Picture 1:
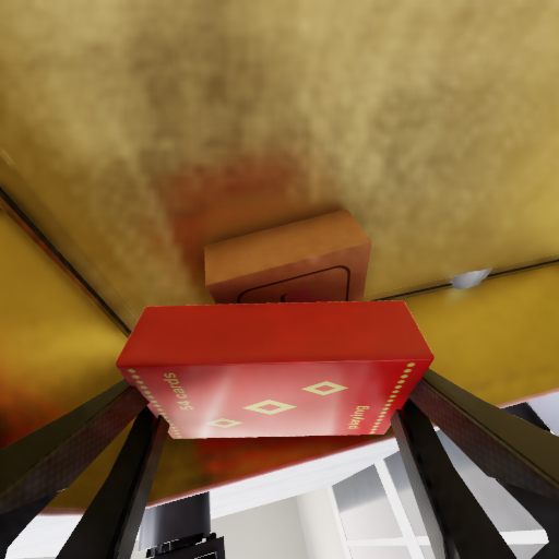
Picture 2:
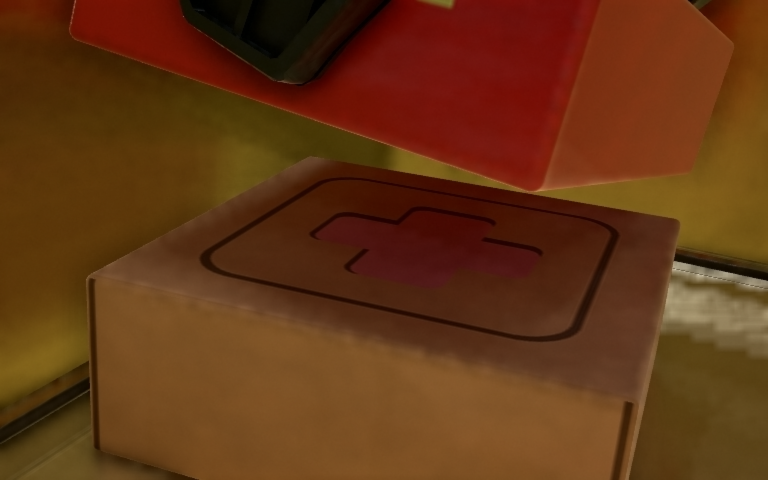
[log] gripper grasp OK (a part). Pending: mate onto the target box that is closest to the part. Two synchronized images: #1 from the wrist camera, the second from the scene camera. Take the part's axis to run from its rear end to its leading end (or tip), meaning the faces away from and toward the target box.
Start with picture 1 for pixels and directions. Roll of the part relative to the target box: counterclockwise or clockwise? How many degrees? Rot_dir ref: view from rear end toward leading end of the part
8° clockwise
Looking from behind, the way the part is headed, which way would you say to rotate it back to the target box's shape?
Counterclockwise.
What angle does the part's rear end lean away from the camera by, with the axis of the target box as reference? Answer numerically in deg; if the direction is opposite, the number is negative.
-8
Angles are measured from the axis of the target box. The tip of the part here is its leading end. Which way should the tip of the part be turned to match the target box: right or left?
Left
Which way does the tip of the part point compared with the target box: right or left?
Right
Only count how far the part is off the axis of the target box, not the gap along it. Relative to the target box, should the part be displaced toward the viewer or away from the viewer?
Toward the viewer
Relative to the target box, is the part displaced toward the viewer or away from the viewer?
Away from the viewer
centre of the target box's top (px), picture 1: [298, 312]
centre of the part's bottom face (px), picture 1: [276, 350]
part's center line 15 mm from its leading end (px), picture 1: [276, 386]
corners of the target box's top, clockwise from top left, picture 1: [203, 285], [373, 239], [359, 330], [246, 362]
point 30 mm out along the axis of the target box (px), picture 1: [321, 382]
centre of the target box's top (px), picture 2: [426, 240]
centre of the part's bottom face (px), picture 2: [444, 121]
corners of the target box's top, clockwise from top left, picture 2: [78, 272], [307, 150], [684, 216], [643, 406]
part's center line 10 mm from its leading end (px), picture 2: [465, 47]
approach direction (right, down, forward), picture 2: [-0.08, 0.93, 0.35]
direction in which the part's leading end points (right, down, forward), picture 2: [-0.26, 0.94, 0.21]
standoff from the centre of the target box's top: 12.4 mm
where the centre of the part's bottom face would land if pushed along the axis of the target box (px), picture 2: [435, 209]
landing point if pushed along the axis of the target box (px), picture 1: [270, 324]
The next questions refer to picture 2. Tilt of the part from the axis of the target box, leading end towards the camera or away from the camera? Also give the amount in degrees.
8° towards
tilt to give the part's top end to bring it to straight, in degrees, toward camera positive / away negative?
+8°
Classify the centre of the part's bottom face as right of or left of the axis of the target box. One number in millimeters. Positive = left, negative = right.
-0.8
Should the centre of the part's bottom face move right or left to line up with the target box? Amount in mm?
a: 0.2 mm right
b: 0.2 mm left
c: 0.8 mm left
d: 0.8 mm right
c
